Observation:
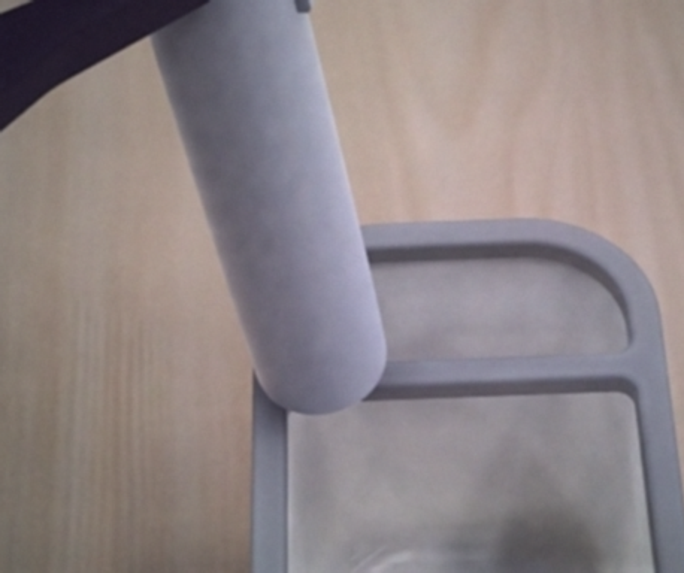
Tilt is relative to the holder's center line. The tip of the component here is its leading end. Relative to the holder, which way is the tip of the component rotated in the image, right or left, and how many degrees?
Right, 6 degrees
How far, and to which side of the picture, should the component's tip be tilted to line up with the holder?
6° to the left
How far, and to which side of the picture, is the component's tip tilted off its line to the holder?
6° to the right
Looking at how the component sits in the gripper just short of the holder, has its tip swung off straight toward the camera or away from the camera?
Its tip has swung 5° away from the camera.
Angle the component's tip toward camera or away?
toward
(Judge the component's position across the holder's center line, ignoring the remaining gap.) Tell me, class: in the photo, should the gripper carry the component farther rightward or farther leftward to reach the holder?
It should carry it farther rightward.
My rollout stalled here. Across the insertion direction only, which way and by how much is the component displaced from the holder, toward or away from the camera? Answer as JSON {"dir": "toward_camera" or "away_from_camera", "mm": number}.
{"dir": "toward_camera", "mm": 17.9}
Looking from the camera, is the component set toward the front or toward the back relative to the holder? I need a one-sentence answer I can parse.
It is set toward the front.
